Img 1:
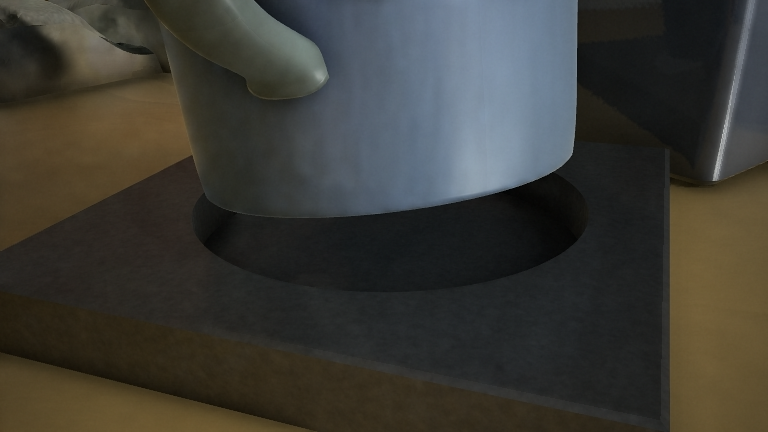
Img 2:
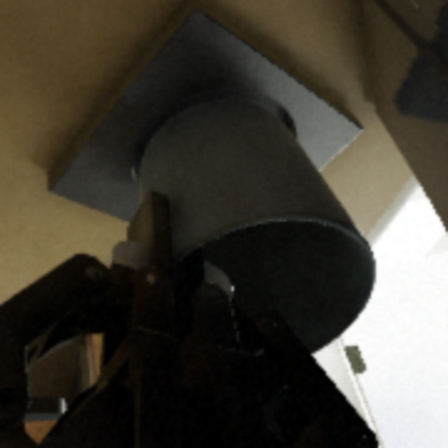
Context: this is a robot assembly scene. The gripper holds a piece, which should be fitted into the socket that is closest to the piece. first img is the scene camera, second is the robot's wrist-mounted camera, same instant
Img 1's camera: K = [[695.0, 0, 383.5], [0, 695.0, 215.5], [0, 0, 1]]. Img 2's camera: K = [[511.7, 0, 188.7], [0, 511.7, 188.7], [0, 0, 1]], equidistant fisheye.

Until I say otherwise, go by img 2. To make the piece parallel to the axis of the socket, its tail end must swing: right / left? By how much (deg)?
right, 0.6°
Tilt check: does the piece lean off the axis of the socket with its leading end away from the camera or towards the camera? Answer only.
away
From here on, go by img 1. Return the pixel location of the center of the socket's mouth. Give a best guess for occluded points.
(389, 197)
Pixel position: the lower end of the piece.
(387, 165)
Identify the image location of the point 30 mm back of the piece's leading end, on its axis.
(370, 23)
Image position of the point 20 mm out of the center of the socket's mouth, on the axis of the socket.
(387, 109)
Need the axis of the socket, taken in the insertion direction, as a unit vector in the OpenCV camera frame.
[0.02, 0.92, 0.39]
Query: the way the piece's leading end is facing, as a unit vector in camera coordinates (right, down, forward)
[0.12, 0.96, 0.27]
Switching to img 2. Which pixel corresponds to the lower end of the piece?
(219, 169)
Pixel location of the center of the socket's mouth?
(217, 158)
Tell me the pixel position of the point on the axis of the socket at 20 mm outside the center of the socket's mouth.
(226, 186)
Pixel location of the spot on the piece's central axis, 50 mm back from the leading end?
(241, 238)
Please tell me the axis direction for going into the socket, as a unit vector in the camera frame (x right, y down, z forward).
[-0.19, -0.70, 0.69]
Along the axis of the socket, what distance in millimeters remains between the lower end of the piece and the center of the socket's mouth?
7.7 mm
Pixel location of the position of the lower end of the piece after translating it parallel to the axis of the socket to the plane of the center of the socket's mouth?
(216, 159)
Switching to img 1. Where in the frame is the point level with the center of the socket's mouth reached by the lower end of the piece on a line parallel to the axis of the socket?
(388, 198)
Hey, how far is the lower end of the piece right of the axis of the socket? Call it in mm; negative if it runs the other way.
-0.3
